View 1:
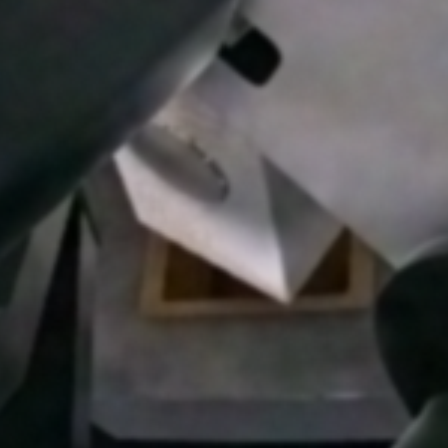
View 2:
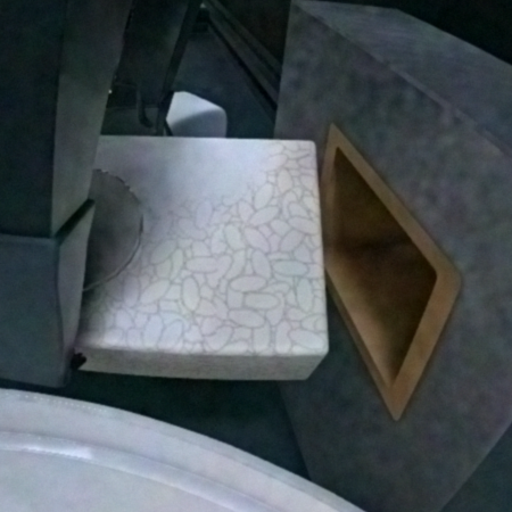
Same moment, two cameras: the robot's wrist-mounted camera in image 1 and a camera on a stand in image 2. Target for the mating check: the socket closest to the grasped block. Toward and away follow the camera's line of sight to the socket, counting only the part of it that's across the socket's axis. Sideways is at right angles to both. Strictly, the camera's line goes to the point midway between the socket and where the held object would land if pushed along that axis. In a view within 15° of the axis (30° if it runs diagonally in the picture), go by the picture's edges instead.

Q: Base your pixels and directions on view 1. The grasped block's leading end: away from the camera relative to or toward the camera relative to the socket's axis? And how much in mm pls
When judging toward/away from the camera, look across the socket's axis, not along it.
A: toward, 0.1 mm
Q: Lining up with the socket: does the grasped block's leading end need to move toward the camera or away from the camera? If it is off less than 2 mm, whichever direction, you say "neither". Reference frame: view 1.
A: neither
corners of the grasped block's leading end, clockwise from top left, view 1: (202, 140), (352, 216), (289, 307), (136, 221)
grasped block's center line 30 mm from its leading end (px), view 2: (120, 258)
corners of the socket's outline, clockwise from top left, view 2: (336, 144), (438, 274), (390, 392), (316, 250)
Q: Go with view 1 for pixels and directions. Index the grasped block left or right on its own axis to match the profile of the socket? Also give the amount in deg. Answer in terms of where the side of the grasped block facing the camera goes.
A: right, 28 deg
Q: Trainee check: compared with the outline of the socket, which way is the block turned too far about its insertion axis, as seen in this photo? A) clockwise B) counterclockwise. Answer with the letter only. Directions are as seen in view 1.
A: A
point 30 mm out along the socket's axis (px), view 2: (173, 274)
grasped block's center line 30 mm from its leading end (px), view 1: (220, 123)
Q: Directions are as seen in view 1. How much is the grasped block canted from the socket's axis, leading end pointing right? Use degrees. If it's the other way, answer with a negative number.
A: -12
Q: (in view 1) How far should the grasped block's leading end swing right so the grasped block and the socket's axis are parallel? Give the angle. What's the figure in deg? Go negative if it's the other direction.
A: 12
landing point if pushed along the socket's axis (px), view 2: (362, 259)
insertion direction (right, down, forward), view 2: [0.96, -0.01, 0.28]
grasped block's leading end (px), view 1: (243, 219)
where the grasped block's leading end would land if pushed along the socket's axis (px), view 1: (258, 239)
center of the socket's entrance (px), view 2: (363, 260)
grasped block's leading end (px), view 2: (313, 264)
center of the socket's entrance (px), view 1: (257, 239)
